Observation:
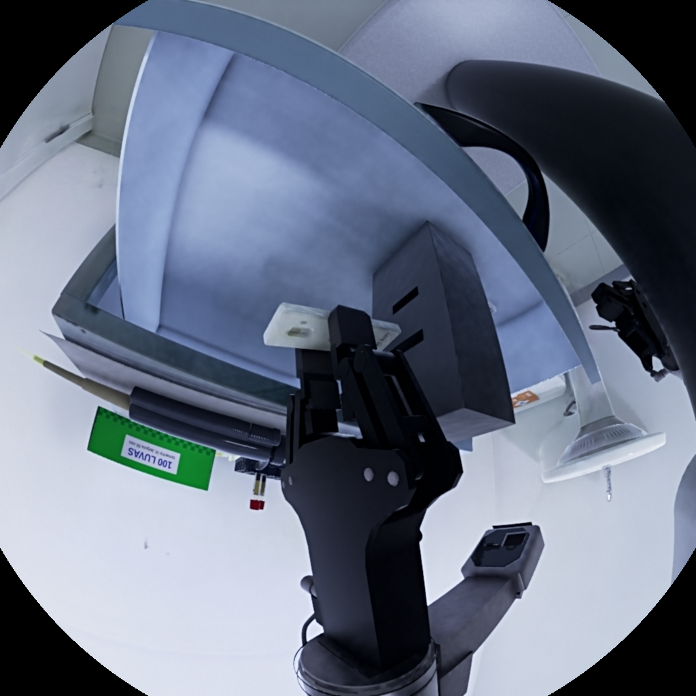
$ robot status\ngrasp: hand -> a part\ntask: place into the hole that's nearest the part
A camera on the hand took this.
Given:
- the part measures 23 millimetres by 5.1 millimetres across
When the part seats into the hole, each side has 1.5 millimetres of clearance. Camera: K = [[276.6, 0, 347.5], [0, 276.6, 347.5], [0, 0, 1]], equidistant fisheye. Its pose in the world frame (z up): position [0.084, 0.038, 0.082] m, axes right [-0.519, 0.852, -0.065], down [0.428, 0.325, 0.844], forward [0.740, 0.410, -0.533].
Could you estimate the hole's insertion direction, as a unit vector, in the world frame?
[0.00, 1.00, 0.00]

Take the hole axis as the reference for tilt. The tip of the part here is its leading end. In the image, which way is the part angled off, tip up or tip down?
Tip up

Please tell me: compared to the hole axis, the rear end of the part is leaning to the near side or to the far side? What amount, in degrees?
Near side, 15 degrees

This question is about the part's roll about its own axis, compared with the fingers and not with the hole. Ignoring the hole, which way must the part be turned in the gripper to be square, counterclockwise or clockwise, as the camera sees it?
It must be turned clockwise in the gripper.

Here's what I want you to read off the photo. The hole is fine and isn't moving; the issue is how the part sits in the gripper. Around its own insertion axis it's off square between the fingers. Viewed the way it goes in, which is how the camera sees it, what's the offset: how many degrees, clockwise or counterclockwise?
10 degrees counterclockwise

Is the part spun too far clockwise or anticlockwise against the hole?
anticlockwise

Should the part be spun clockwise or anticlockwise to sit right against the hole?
clockwise

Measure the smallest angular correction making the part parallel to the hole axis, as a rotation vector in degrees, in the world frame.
[18, 0, 4]

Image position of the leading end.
(387, 340)

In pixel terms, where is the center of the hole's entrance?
(407, 344)

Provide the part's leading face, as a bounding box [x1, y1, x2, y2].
[374, 324, 402, 355]

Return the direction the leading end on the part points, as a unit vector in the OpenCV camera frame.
[0.79, 0.08, 0.60]

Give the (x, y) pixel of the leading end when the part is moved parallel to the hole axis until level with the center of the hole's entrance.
(406, 348)

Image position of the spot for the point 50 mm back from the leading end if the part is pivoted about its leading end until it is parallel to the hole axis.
(306, 305)
